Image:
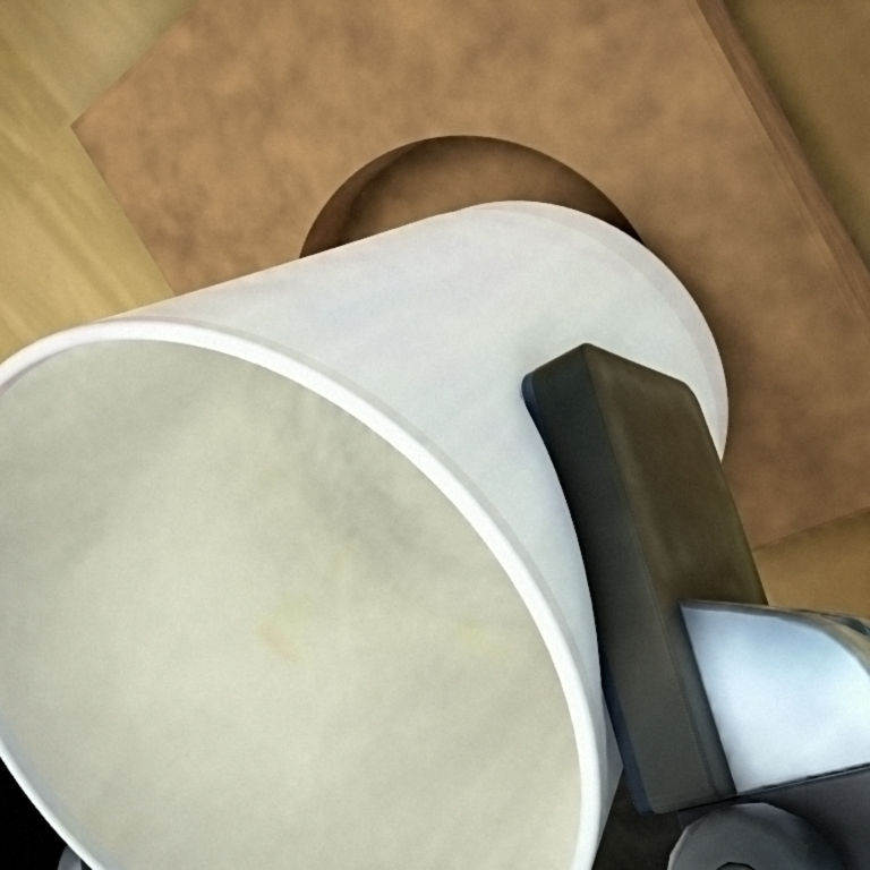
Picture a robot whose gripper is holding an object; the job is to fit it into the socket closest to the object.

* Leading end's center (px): [527, 398]
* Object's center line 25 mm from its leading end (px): [466, 457]
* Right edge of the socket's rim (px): [674, 376]
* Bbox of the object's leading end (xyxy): [354, 200, 728, 574]
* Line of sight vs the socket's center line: 28 deg
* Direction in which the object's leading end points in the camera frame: [0.42, -0.36, 0.83]
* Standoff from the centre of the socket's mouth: 3 mm
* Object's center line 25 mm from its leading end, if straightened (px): [469, 455]
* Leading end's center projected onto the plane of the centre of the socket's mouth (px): [533, 392]
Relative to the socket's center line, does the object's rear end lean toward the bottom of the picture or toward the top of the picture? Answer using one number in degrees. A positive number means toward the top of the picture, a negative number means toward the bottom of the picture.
-1
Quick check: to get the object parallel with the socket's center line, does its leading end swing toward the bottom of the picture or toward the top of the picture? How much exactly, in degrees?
Down, 1 deg
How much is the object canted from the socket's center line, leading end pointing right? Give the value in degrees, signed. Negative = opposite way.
1
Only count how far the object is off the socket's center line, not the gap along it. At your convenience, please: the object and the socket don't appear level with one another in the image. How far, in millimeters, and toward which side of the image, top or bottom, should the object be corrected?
Toward the top, 6 mm
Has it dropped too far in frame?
Yes
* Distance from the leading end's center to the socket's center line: 13 mm
